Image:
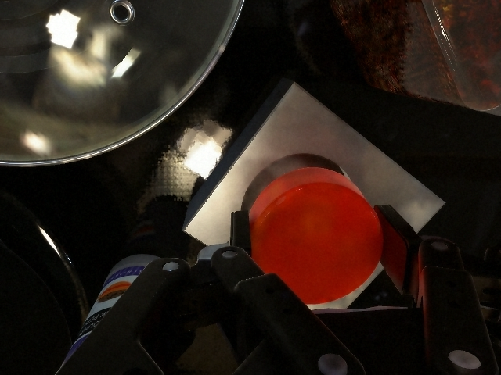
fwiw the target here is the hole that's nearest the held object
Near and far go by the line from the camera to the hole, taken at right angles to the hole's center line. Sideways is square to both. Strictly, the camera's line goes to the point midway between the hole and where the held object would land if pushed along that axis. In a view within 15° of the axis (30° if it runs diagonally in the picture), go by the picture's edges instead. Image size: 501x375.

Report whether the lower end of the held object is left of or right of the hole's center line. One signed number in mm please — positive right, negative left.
0.5
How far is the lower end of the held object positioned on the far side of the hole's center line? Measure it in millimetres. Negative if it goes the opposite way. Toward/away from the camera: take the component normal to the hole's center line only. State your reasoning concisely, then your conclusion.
Leading end at [307, 225], hole at [298, 210]
Gap along the axis ≈ 12.9 mm
Pushed straight in, it lands at [302, 215]
Its miss has a component of 5.4 px away from the camera
Scale that way ≈ 1.86 px/mm
Offset = 5.4 / 1.86 = 2.9 mm
Final answer: 2.9
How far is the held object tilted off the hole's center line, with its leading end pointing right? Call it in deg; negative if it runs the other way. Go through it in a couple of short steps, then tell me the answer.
Leading end at [307, 225]
20 mm back along its center line: [315, 246]
If it were straight, that would be at [316, 246]
The difference has a component of 1.5 px left
At about 2.44 px/mm, that's 1.5 / 2.44 = 0.6 mm
Its tail end leans asin(0.6 / 20) = 2° that way, so its leading end points right
Final answer: 2
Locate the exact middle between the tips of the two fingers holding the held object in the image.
[308, 226]
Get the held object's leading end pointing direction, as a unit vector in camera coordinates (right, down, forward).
[-0.03, -0.32, 0.95]
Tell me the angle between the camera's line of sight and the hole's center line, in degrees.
25
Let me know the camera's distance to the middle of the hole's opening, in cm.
19.1 cm
